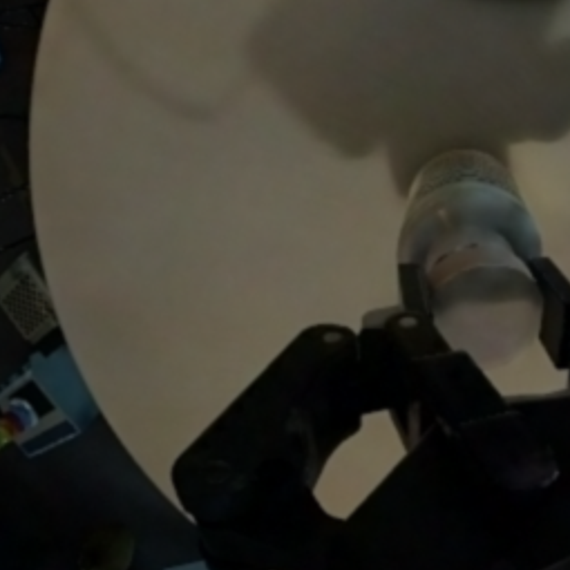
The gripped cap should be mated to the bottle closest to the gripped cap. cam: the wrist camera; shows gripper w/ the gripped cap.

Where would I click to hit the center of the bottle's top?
(472, 286)

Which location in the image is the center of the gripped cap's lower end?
(476, 300)

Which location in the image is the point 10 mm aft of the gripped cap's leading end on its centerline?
(482, 317)

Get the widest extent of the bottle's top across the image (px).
92 px

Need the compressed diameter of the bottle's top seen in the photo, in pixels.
81 px

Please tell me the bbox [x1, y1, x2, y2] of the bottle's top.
[426, 244, 518, 325]

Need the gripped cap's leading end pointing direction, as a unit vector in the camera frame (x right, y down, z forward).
[-0.03, -0.35, 0.94]

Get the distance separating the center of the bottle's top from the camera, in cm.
17.4 cm

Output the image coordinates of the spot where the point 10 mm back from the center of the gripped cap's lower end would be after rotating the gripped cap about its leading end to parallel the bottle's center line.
(478, 316)

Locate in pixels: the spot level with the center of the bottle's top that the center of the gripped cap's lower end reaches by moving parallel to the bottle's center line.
(475, 290)

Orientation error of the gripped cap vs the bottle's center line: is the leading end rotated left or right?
left

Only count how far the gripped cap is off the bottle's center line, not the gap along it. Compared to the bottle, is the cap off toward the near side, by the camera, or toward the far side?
Toward the far side, 1.6 mm.
